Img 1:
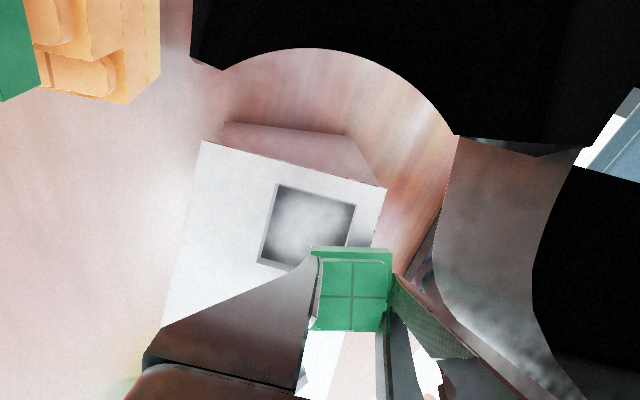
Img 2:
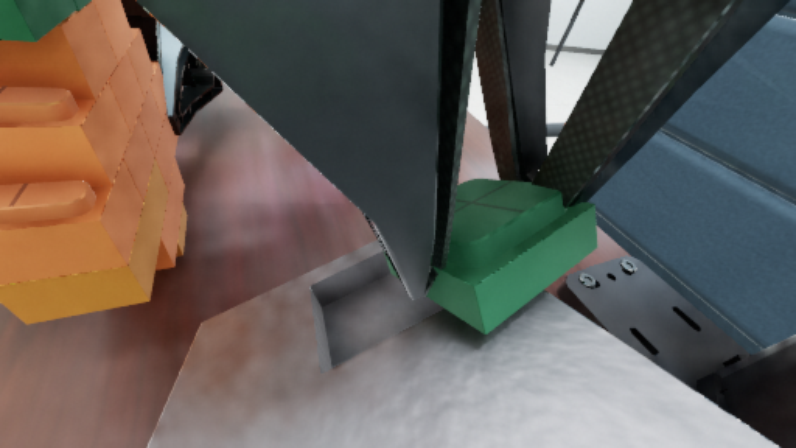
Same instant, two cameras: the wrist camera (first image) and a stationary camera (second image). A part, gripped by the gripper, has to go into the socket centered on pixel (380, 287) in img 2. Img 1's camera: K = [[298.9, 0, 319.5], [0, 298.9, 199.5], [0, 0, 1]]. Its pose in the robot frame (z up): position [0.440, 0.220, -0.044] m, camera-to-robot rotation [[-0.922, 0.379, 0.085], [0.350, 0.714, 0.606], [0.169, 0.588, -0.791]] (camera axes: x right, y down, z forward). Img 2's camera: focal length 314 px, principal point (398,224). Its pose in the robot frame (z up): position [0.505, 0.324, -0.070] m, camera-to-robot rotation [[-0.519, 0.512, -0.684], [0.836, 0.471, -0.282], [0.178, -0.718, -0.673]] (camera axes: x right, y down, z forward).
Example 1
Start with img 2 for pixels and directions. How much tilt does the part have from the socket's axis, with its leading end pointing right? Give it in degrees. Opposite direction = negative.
-3
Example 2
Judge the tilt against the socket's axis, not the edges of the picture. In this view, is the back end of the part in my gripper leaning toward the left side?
No
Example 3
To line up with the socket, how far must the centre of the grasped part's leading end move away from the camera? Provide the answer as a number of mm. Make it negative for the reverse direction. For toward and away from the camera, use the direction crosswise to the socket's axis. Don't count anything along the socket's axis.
9.4
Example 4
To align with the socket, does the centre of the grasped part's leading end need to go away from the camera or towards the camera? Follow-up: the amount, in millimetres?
9.4 mm away
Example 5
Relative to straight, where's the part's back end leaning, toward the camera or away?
It's leaning away from the camera.
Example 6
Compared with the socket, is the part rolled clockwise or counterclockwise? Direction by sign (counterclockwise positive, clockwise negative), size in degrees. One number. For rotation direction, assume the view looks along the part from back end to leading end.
13
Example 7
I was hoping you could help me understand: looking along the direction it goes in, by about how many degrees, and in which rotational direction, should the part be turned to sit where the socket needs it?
13° clockwise
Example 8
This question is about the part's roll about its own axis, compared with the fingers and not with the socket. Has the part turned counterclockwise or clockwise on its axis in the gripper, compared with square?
counterclockwise
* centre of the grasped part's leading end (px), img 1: (347,283)
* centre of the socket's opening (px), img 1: (305,234)
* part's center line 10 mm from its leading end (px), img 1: (350,292)
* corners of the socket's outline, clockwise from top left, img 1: (275,182), (357,204), (335,285), (255,262)
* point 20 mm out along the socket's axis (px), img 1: (300,245)
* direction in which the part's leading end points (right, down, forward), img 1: [-0.01, -0.06, 1.00]
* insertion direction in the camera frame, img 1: [0.06, -0.08, 0.99]
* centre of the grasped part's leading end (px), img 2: (483,261)
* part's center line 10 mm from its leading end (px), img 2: (475,220)
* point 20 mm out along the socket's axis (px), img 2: (349,219)
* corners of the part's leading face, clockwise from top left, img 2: (390,273), (482,220), (598,247), (485,335)
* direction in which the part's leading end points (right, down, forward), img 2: [0.28, 0.89, 0.35]
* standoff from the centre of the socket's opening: 3.5 mm
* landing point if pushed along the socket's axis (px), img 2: (487,274)
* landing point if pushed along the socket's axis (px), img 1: (347,280)
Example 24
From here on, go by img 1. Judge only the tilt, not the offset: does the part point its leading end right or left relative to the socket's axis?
left
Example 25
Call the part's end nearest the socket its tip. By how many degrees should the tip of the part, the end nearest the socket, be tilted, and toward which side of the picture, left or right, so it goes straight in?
4° to the right
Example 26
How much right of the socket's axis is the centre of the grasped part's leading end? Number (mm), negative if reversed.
20.1
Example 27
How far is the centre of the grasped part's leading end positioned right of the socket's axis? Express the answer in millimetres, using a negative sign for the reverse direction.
20.1
